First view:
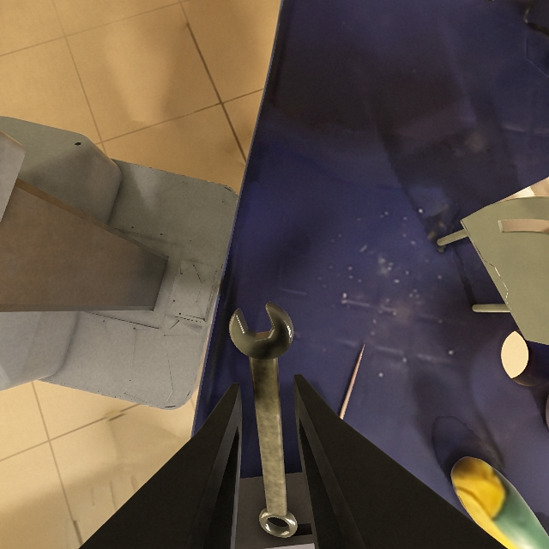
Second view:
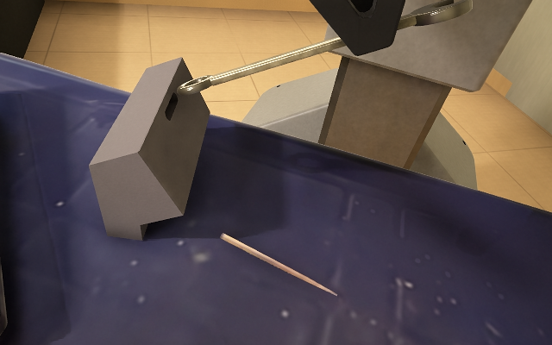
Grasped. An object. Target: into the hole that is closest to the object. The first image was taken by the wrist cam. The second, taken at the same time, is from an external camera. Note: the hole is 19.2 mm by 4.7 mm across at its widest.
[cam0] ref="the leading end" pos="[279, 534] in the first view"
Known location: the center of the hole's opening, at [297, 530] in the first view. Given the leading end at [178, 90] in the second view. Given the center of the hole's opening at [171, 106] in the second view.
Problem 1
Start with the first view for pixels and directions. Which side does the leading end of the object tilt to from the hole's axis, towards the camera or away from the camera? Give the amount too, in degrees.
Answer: 1 degree away
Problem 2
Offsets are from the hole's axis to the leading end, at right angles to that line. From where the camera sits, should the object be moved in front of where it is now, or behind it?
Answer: behind
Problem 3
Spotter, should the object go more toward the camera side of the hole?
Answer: No
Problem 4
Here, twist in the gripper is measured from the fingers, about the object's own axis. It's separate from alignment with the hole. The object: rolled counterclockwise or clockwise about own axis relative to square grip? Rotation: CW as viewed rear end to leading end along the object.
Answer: clockwise
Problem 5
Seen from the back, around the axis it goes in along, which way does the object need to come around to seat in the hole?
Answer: Counterclockwise
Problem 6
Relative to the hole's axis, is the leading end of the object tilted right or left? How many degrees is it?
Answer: 1 degree left
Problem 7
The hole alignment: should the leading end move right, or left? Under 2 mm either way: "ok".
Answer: right
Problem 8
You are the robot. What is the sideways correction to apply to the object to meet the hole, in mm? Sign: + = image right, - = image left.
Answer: +9.0 mm
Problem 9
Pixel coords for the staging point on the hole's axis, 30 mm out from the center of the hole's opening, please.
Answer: [293, 488]
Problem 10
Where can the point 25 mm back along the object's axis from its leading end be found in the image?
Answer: [276, 499]
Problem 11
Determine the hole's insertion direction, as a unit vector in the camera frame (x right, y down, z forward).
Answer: [0.08, 0.94, 0.33]
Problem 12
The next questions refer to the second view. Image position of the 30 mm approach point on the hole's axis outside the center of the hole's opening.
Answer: [234, 87]
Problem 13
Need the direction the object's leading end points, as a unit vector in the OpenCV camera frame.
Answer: [-0.95, 0.22, 0.23]
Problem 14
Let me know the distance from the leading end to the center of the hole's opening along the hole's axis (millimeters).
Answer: 2.3
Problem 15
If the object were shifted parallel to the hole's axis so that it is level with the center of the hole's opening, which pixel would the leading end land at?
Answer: [173, 92]
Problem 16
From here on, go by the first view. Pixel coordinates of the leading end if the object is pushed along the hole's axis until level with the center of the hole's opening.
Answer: [279, 537]
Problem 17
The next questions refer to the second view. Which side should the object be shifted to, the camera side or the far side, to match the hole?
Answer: The camera side, 7.3 mm.
